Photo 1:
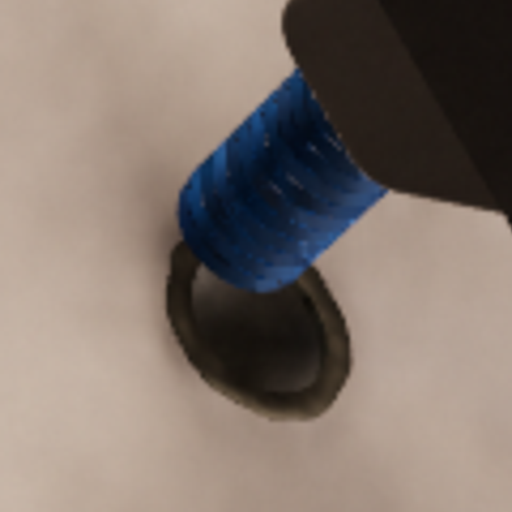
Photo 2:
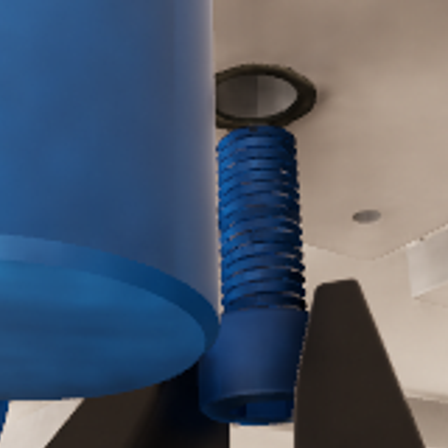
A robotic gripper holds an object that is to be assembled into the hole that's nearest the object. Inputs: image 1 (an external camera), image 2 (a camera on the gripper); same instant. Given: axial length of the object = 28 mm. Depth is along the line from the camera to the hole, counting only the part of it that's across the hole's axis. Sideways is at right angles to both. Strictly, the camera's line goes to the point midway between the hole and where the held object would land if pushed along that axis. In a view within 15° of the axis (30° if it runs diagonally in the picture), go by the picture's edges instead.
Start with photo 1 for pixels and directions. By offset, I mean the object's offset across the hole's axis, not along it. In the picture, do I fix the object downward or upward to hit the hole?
Fix it downward in the picture.

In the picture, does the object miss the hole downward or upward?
It misses upward in the picture.

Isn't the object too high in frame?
Yes
